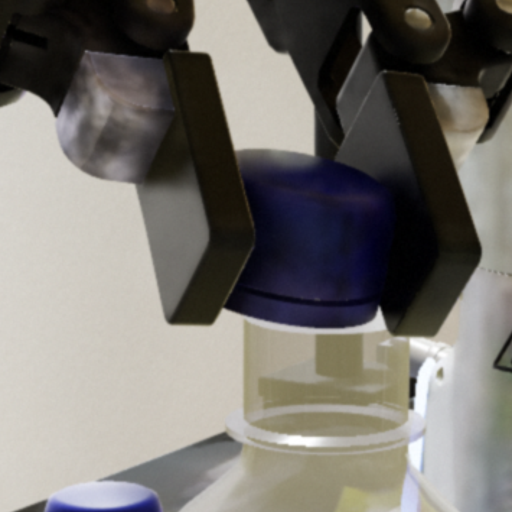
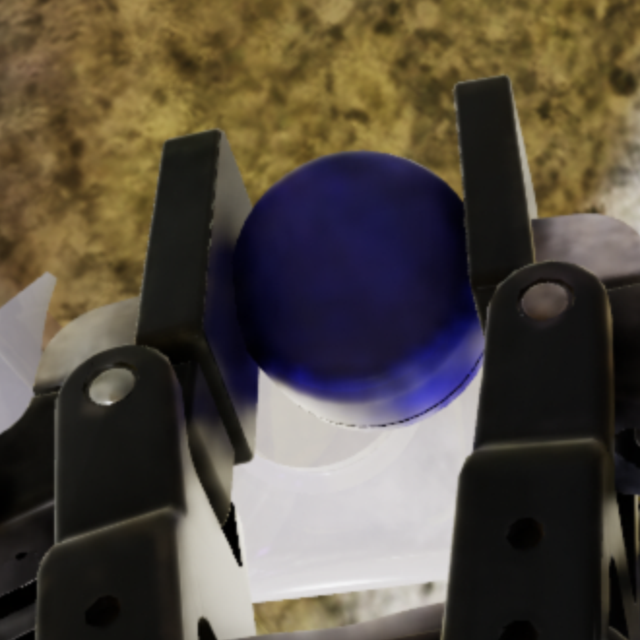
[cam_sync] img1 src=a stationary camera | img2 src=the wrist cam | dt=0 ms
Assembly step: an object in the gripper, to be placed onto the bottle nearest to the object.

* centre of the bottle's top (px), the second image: (308, 362)
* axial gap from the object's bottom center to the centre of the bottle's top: 5.0 mm

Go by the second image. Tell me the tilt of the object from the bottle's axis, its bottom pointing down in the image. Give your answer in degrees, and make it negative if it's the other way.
7
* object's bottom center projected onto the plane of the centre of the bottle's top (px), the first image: (279, 326)
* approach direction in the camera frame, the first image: [0.00, 0.98, 0.21]
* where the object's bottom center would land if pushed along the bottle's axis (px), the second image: (379, 312)
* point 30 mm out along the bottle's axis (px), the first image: (326, 123)
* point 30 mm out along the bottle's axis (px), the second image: (290, 340)
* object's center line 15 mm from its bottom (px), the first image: (296, 200)
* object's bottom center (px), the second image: (379, 307)
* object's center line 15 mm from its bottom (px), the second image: (356, 277)
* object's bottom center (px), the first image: (279, 294)
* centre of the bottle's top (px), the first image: (327, 315)

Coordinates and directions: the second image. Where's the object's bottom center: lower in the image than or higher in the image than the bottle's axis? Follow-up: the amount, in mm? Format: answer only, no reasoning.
6.4 mm higher

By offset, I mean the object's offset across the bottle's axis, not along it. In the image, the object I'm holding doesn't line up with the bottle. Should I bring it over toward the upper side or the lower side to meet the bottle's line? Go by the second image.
lower

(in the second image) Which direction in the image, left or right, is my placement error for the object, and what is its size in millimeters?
Right, 9.0 mm
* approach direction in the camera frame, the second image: [-0.05, 0.28, 0.96]

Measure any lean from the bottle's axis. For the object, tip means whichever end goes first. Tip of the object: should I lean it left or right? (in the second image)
Left.

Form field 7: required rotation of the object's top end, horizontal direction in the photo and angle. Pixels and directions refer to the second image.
Right, 9°
